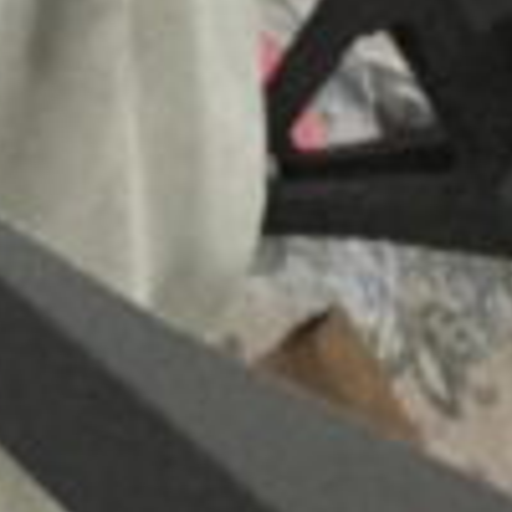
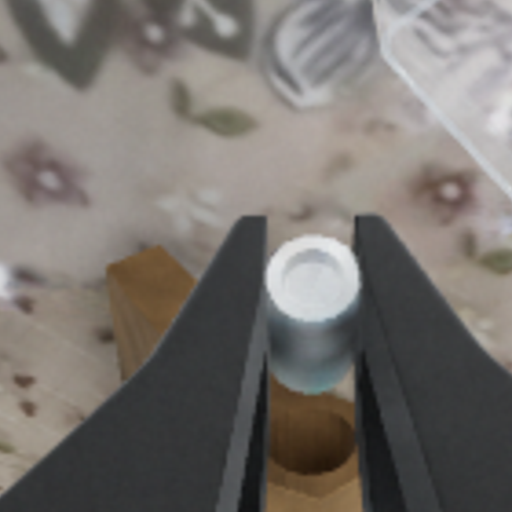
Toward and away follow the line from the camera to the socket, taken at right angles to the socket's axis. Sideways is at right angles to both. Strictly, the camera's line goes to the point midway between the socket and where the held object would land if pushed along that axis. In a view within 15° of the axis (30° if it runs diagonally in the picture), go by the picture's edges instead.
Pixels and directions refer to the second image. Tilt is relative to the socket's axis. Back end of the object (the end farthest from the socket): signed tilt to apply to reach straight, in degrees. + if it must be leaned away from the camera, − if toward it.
28°

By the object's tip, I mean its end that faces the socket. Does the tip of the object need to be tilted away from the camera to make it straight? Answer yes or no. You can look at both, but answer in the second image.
no

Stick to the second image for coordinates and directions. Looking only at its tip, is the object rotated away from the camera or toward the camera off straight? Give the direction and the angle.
Away from the camera, 28°
